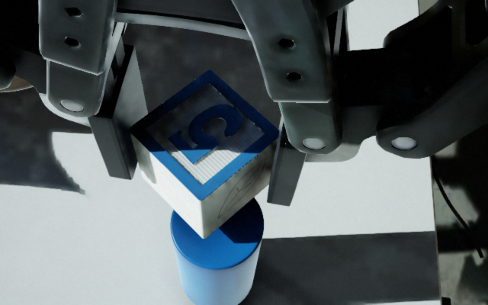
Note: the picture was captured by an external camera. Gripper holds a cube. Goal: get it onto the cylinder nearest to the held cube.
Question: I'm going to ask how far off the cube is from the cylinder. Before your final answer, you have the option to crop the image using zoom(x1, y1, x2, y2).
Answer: zoom(10, 5, 310, 305)
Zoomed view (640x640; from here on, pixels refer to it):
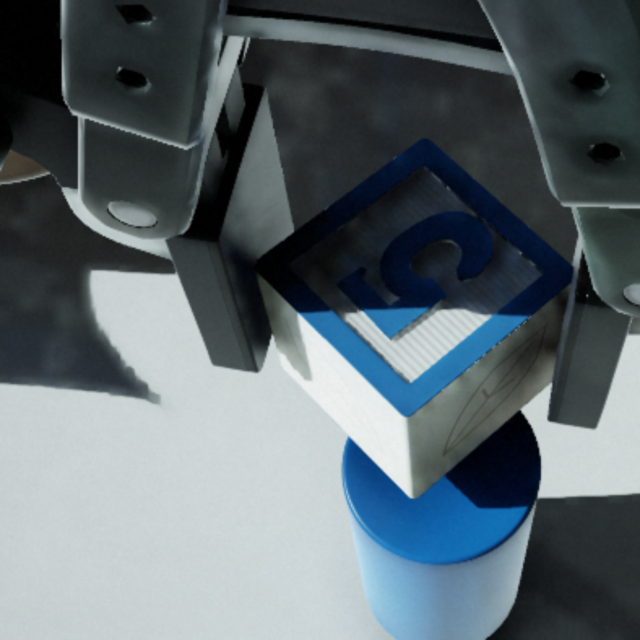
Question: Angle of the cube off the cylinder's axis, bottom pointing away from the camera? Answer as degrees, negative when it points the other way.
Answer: -0.7
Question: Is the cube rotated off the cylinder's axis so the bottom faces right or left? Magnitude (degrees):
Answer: right, 0.8 deg
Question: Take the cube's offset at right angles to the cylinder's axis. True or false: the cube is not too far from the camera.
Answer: False
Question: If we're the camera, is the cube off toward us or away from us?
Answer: away from us
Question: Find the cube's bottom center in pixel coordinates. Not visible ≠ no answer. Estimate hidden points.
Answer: [422, 368]
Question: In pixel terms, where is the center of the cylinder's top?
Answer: [442, 464]
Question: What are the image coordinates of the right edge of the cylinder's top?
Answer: [543, 464]
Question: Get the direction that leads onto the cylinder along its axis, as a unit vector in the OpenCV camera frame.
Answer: [-0.05, 0.46, 0.89]
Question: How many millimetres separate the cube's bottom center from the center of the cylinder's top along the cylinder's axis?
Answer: 5.3 mm
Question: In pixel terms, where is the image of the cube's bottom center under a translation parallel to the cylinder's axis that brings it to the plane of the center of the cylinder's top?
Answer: [422, 383]
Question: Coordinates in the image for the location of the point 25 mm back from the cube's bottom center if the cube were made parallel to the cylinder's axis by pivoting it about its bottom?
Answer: [421, 287]
